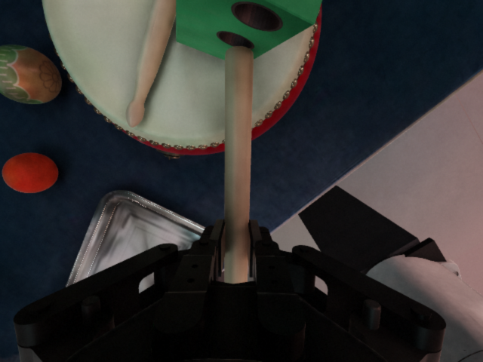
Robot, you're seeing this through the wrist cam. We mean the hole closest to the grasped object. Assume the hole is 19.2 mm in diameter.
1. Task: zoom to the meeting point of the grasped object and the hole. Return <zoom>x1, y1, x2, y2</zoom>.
<zoom>150, 0, 300, 150</zoom>
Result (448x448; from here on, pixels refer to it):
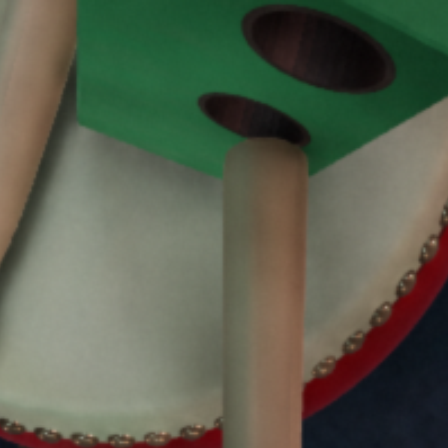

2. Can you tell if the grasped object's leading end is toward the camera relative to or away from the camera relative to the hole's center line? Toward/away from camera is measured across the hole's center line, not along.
Away

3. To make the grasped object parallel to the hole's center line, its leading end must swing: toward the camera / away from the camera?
Toward

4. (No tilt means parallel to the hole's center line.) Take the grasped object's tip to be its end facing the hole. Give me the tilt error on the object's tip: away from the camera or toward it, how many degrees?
Away from the camera, 3.4°

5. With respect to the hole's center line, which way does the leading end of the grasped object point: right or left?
Left

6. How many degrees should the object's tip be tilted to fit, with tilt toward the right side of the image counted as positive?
14.6°
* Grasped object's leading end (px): (266, 146)
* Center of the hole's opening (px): (254, 122)
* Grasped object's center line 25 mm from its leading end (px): (264, 284)
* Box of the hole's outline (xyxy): [204, 96, 303, 145]
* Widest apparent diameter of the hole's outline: 105 px
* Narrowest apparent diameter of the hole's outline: 34 px
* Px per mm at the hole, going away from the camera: 1.8
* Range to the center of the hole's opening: 14.8 cm
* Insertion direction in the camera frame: [0.27, -0.93, -0.24]
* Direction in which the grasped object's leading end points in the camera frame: [0.02, -0.98, -0.21]
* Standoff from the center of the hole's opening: 2.4 mm
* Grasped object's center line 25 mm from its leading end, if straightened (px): (232, 279)
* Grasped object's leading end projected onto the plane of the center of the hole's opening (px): (269, 133)
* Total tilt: 15.0°
